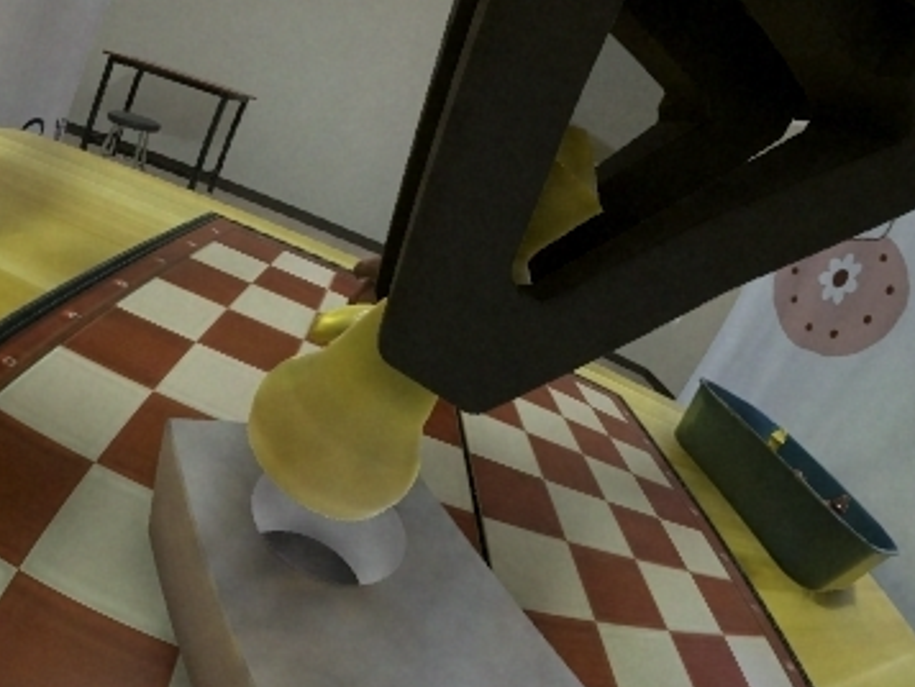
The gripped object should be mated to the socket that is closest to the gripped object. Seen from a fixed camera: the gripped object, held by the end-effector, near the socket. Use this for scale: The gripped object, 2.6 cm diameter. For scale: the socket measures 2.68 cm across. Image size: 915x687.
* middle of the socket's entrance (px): (331, 517)
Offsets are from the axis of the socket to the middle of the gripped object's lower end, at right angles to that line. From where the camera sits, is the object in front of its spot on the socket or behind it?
in front
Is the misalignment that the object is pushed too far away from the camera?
No
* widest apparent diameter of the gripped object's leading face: 167 px
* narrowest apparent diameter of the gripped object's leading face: 94 px
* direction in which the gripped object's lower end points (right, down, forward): [-0.61, 0.74, 0.29]
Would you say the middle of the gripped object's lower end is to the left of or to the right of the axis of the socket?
left
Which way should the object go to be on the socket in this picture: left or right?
right
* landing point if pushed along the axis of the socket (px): (297, 505)
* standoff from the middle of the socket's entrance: 11.5 mm
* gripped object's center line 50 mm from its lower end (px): (548, 173)
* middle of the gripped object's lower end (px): (319, 454)
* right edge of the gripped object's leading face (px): (386, 501)
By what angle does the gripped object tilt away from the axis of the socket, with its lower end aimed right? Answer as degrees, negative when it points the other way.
-11
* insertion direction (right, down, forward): [-0.44, 0.83, 0.35]
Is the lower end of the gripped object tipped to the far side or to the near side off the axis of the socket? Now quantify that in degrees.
near side, 3 degrees
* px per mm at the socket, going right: 6.2
